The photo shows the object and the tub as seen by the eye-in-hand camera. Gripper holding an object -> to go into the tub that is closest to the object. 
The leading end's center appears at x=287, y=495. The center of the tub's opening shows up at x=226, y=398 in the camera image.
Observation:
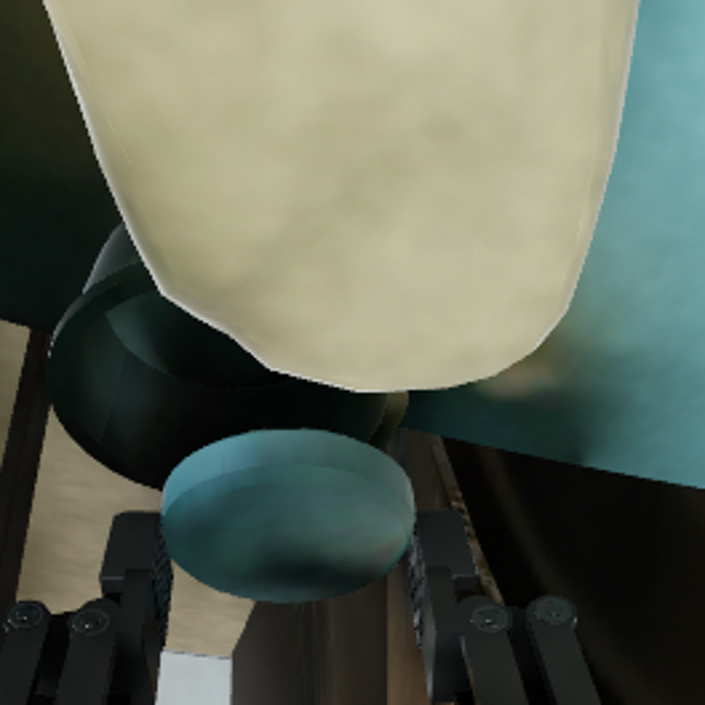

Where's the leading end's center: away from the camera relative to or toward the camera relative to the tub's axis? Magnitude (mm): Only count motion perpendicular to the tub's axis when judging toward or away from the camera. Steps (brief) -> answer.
Leading end at x=287, y=495, tub at x=226, y=398
Gap along the axis ≈ 26.7 mm
Pushed straight in, it lands at x=286, y=384
Its miss has a component of 14.9 px toward the camera
Scale that way ≈ 3.32 px/mm
Offset = 14.9 / 3.32 = 4.5 mm
Answer: toward, 4.5 mm
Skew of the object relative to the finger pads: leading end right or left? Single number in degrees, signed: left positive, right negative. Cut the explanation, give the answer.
0
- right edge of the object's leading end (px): x=408, y=495
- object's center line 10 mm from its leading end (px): x=288, y=543
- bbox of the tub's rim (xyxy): [67, 280, 389, 491]
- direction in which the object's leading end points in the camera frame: [-0.03, -0.58, 0.81]
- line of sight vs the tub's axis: 49 degrees
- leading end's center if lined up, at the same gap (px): x=222, y=509
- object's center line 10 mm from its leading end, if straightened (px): x=288, y=542
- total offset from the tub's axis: 12.4 mm
